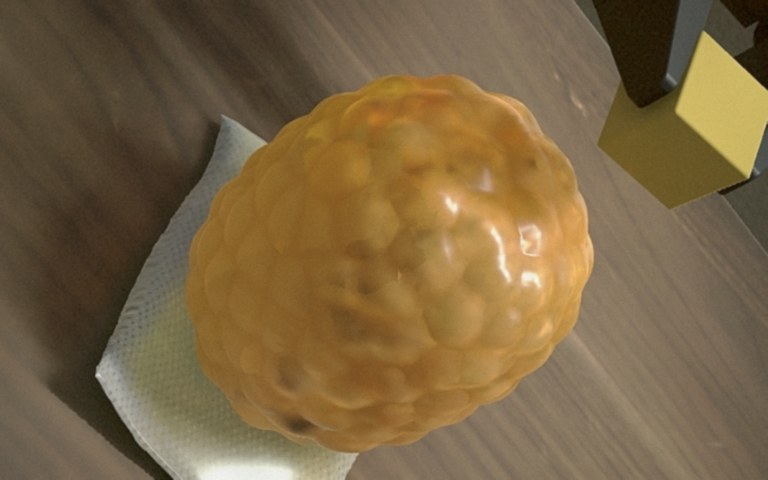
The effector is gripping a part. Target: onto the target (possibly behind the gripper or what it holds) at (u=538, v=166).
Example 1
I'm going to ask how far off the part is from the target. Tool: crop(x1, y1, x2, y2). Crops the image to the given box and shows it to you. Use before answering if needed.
crop(458, 40, 768, 350)
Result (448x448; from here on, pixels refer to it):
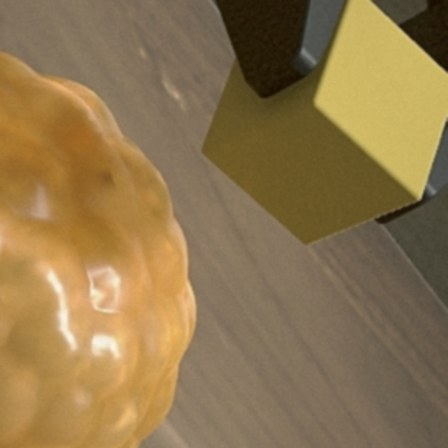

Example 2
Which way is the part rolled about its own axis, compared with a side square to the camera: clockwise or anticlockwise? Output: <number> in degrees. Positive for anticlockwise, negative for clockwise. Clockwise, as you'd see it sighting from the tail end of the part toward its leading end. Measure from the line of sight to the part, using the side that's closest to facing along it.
+35

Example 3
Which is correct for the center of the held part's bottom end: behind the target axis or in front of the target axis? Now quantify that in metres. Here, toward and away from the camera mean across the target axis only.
Behind, 0.006 m

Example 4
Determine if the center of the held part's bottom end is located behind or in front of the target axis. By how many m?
Behind, 0.006 m

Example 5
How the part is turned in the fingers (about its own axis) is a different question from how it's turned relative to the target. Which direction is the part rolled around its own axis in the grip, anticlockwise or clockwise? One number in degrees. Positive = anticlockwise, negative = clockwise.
+6

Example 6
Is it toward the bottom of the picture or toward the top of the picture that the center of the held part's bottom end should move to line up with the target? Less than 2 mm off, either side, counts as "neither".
Up

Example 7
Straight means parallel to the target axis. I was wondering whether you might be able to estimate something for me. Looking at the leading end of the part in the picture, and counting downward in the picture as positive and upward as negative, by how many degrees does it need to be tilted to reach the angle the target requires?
+3°

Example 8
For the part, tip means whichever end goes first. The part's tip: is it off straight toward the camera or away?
Away, by 7°.
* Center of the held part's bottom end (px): (273, 142)
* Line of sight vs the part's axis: 50°
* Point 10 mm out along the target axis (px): (160, 157)
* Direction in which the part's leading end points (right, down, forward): [-0.62, 0.27, 0.74]
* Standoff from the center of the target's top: 0.026 m
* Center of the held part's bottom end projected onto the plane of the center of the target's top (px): (153, 206)
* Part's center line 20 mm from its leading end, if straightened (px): (370, 90)
